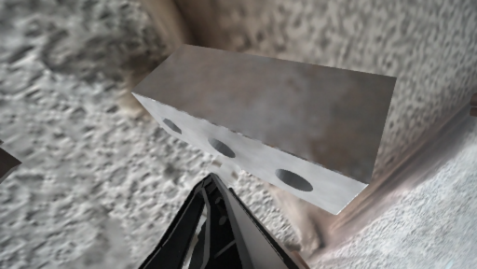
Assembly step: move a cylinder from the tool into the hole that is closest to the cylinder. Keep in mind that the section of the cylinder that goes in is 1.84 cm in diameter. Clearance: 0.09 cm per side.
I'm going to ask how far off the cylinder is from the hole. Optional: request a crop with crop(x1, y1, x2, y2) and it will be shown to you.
crop(190, 90, 290, 190)
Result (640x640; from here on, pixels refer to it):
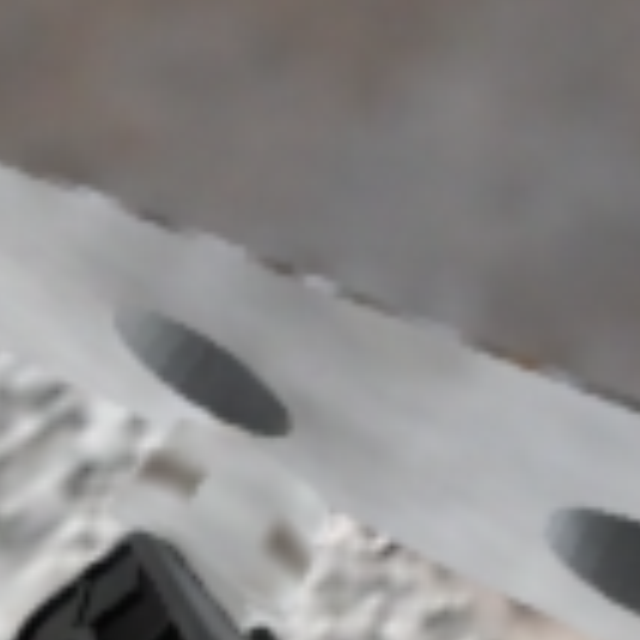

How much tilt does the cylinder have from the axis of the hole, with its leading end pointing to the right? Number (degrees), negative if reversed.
-0.8

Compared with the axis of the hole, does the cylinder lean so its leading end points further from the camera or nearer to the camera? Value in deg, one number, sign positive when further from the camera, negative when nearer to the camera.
-0.8

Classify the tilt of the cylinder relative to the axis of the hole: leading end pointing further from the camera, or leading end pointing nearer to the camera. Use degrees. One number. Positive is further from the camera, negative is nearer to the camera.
-0.8

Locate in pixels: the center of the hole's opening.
[200, 374]

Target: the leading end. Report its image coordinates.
[254, 468]

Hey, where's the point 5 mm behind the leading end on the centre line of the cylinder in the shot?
[225, 515]

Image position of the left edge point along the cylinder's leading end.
[176, 418]

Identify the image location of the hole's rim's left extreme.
[112, 315]

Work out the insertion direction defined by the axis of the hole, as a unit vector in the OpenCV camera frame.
[0.51, -0.76, 0.40]

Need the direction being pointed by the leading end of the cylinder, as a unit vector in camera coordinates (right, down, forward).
[0.50, -0.77, 0.39]

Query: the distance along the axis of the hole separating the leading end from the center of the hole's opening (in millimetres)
5.6

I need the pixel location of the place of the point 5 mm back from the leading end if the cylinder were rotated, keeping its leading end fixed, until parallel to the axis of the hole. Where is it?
[224, 514]

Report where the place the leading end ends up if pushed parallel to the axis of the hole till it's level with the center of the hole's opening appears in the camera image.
[285, 419]

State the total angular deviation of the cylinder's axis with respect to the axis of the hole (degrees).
1.2

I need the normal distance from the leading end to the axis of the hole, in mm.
9.6
